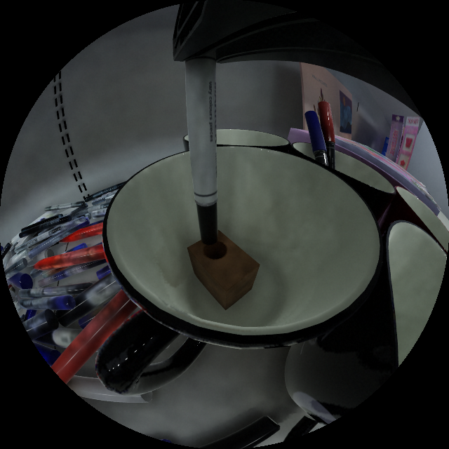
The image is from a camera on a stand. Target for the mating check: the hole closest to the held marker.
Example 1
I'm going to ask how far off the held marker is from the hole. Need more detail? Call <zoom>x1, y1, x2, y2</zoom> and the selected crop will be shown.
<zoom>160, 180, 270, 290</zoom>
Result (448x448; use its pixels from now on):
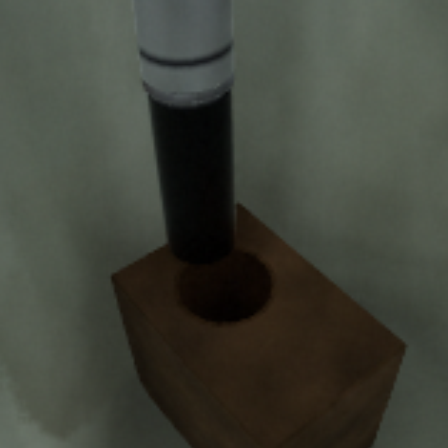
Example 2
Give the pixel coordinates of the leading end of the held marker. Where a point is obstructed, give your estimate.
[202, 240]
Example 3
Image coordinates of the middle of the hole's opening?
[225, 284]
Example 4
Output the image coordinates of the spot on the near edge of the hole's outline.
[228, 323]
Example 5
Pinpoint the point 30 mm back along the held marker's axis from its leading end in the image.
[187, 60]
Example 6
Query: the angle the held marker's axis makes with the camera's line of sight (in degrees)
43°
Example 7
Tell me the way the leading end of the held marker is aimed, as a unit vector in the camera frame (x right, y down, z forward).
[0.00, 0.75, 0.67]
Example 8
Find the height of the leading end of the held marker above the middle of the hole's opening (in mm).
2.7 mm
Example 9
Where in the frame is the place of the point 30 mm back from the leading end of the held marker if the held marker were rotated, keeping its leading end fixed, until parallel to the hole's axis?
[187, 60]
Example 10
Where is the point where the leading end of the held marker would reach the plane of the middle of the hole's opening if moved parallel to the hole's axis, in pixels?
[203, 253]
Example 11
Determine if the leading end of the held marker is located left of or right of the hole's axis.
left
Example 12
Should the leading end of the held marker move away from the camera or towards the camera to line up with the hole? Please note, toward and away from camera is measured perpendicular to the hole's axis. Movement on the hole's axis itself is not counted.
towards
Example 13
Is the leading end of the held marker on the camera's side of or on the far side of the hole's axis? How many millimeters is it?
far side, 6.2 mm
